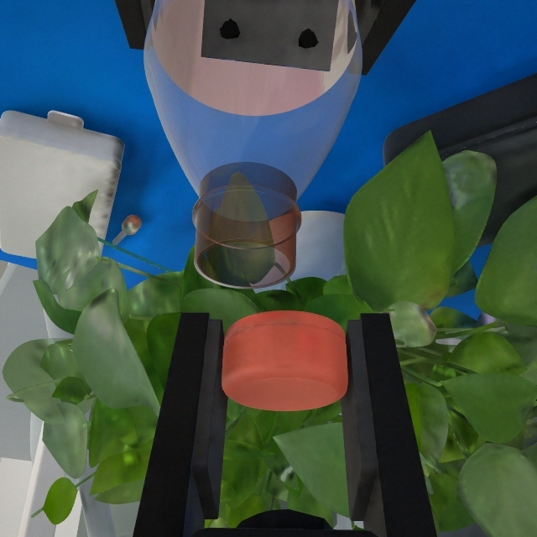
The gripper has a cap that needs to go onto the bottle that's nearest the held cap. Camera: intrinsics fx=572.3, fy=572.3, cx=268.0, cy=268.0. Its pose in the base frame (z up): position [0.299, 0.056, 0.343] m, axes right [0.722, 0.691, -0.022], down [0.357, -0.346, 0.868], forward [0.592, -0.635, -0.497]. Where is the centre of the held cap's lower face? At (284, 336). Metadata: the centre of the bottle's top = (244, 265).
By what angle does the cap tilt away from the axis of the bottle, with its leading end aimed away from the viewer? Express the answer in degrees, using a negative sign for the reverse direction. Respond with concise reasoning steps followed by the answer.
If it were straight, the cap would be seen about 67° from end-on
It's seen about 66° from end-on
Its tail end leans 67 - 66 = 1° toward the viewer, so its leading end points away from the viewer
Final answer: 1
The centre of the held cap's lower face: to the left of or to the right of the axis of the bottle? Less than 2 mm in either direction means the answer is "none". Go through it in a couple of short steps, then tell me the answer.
Leading end at (284, 336), bottle at (244, 265)
Gap along the axis ≈ 15.5 mm
Pushed straight on, it lands at (285, 280)
Its miss has a component of 40.7 px to the right
Scale that way ≈ 3.93 px/mm
Offset = 40.7 / 3.93 = 10.4 mm
Final answer: Right
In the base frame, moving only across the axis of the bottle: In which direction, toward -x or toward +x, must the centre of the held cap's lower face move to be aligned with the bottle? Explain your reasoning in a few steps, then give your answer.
Move to the right ≈ -10.4 mm, along [0.73, 0.68, 0.00]
Move away from the viewer ≈ -7.1 mm, along [0.68, -0.73, 0.00]
x: -10.4 × 0.73 + -7.1 × 0.68 = -12.4 mm
Final answer: -x
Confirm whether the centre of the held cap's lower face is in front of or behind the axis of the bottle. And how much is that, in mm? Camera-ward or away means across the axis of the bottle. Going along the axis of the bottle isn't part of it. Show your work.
Leading end at (284, 336), bottle at (244, 265)
Gap along the axis ≈ 15.5 mm
Pushed straight on, it lands at (285, 280)
Its miss has a component of 13.7 px away from the viewer
Scale that way ≈ 1.92 px/mm
Offset = 13.7 / 1.92 = 7.1 mm
Final answer: 7.1 mm behind
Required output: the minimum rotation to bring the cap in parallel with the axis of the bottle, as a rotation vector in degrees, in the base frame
[1, 0, 0]
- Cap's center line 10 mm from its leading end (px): (285, 374)
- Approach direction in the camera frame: [0.02, -0.87, 0.50]
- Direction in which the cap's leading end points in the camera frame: [0.01, -0.86, 0.51]
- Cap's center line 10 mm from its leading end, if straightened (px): (284, 375)
